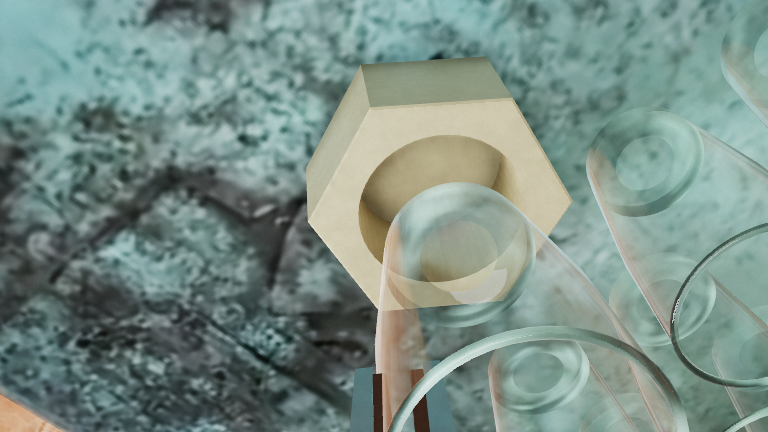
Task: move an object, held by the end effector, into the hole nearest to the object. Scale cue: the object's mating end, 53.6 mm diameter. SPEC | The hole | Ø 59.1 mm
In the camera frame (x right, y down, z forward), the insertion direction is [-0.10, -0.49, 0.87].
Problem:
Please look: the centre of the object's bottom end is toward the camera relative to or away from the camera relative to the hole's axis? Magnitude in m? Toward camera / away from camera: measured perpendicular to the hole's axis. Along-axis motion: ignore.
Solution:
Toward, 0.005 m

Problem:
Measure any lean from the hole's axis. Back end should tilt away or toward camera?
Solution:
away

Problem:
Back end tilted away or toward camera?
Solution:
toward

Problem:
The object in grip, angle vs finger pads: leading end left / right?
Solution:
Left
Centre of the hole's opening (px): (442, 212)
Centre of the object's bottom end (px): (456, 249)
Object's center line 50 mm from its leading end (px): (485, 326)
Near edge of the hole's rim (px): (418, 139)
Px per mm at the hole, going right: 2.8
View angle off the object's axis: 25.1 degrees
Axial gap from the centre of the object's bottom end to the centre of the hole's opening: 0.033 m
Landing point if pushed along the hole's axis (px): (439, 200)
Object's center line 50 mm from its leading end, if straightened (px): (489, 349)
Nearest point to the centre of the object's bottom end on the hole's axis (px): (458, 262)
